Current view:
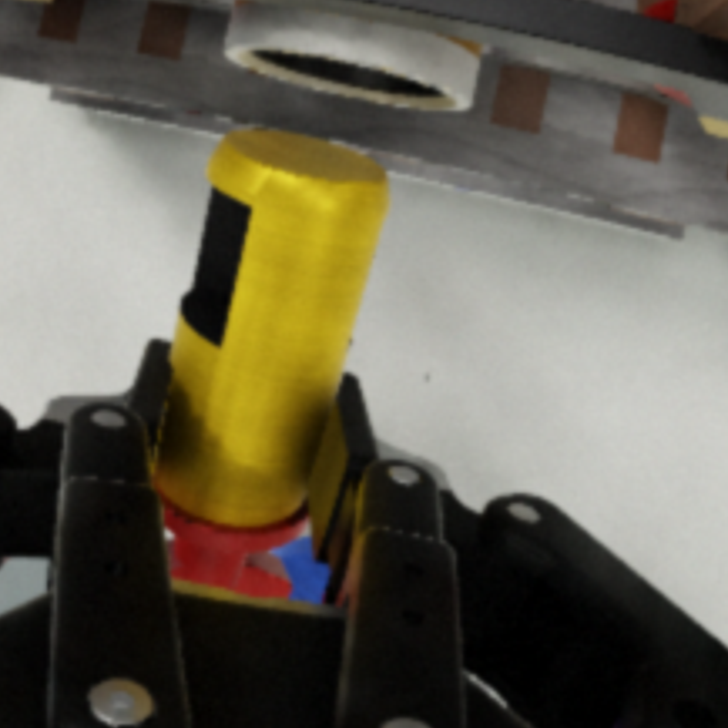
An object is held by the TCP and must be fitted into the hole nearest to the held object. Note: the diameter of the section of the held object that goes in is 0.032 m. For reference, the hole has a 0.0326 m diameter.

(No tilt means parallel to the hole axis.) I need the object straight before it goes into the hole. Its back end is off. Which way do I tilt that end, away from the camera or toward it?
Toward the camera.

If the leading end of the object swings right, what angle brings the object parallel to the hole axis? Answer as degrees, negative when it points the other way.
-1

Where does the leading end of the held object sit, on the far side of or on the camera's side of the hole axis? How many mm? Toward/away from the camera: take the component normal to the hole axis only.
Unclear from this view: probably between 0.0 mm and 18.0 mm to the far side. A closer look or another angle would help.
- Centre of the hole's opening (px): [346, 78]
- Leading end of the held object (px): [306, 154]
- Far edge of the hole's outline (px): [342, 90]
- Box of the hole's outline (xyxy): [241, 50, 451, 104]
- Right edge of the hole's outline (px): [451, 102]
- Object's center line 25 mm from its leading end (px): [274, 287]
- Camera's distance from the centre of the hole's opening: 13.3 cm
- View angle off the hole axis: 83°
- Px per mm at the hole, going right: 6.2
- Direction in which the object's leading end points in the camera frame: [0.21, -0.92, -0.32]
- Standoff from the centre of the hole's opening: 13.3 mm
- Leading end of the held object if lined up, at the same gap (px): [329, 158]
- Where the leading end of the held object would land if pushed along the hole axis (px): [322, 77]
